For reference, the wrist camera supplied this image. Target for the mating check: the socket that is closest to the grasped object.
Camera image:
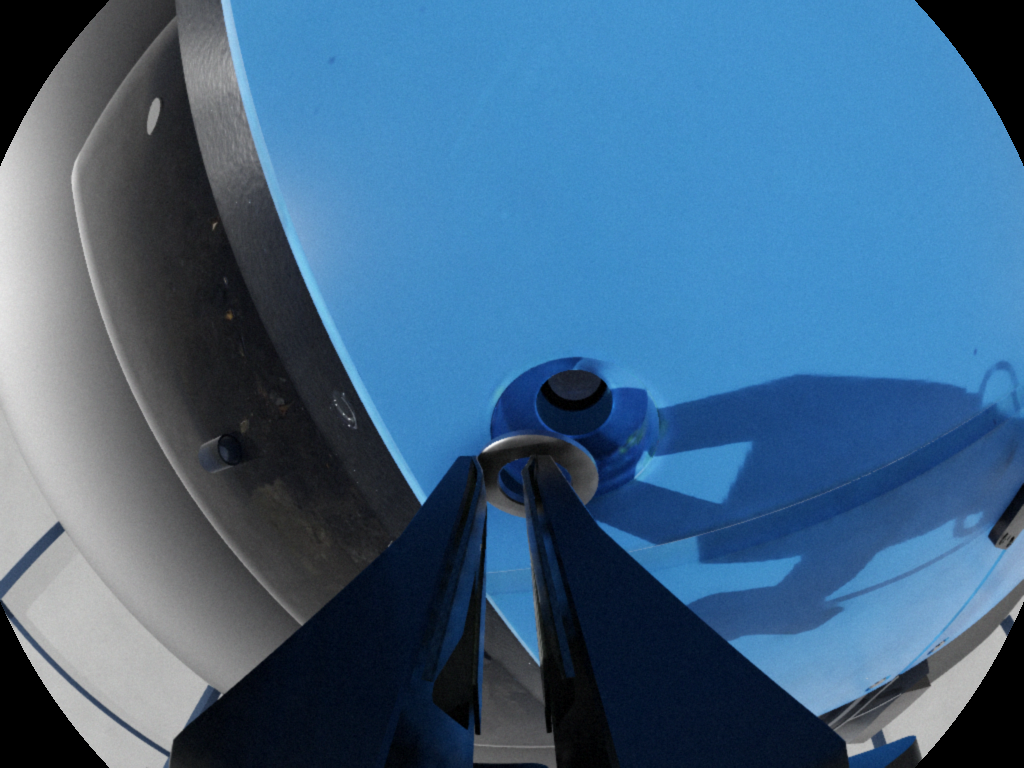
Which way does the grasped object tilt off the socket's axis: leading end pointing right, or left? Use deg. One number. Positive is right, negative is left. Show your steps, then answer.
Leading end at (535, 475)
10 mm back along its center line: (532, 508)
If it were straight, that would be at (532, 504)
The difference has a component of 0.1 px left
At about 4.51 px/mm, that's 0.1 / 4.51 = 0.0 mm
Its back end leans asin(0.0 / 10) = 0° that way
Answer: 0
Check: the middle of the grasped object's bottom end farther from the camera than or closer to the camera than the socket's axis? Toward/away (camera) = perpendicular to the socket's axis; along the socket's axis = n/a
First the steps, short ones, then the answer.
Leading end at (535, 475), socket at (575, 437)
Gap along the axis ≈ 3.5 mm
Pushed straight in, it lands at (536, 466)
Its miss has a component of 30.7 px farther from the camera
Scale that way ≈ 3.33 px/mm
Offset = 30.7 / 3.33 = 9.2 mm
Answer: Farther
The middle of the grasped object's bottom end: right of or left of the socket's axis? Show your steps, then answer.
Leading end at (535, 475), socket at (575, 437)
Gap along the axis ≈ 3.5 mm
Pushed straight in, it lands at (536, 466)
Its miss has a component of 37.9 px left
Scale that way ≈ 4.14 px/mm
Offset = 37.9 / 4.14 = 9.2 mm
Answer: Left
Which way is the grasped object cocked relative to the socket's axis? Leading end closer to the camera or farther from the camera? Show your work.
Leading end at (535, 475)
10 mm back along its center line: (532, 508)
If it were straight, that would be at (532, 504)
The difference has a component of 4.2 px farther from the camera
At about 3.18 px/mm, that's 4.2 / 3.18 = 1.3 mm
Its back end leans asin(1.3 / 10) = 7° that way, so its leading end points closer to the camera
Answer: Closer
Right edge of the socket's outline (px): (658, 439)
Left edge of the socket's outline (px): (490, 433)
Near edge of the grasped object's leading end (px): (535, 428)
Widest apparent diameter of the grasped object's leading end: 124 px
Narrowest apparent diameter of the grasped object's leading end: 84 px
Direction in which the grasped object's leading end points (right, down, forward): [0.12, -0.55, 0.82]
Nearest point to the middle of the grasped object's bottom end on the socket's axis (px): (576, 445)
